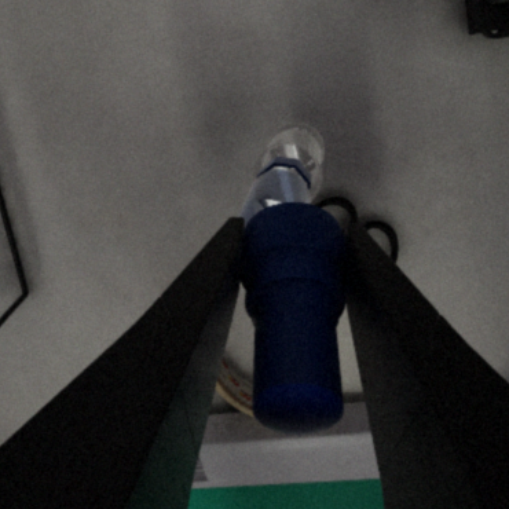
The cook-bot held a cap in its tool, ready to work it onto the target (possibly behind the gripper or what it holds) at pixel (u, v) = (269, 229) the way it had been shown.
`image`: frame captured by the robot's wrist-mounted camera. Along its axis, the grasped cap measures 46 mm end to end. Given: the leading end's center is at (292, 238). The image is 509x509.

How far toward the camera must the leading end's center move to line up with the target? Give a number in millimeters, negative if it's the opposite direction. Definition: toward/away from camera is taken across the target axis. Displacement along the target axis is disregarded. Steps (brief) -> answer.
Leading end at (292, 238), target at (269, 229)
Gap along the axis ≈ 7.4 mm
Pushed straight on, it lands at (294, 228)
Its miss has a component of 7.9 px toward the camera
Scale that way ≈ 3.11 px/mm
Offset = 7.9 / 3.11 = 2.5 mm
Final answer: -2.5

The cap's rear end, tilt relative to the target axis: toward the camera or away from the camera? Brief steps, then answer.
Leading end at (292, 238)
30 mm back along its center line: (295, 340)
If it were straight, that would be at (281, 298)
The difference has a component of 42.9 px away from the camera
At about 4.12 px/mm, that's 42.9 / 4.12 = 10.4 mm
Its rear end leans asin(10.4 / 30) = 20° that way, so its leading end points toward the camera
Final answer: Away

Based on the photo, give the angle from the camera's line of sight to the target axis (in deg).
24
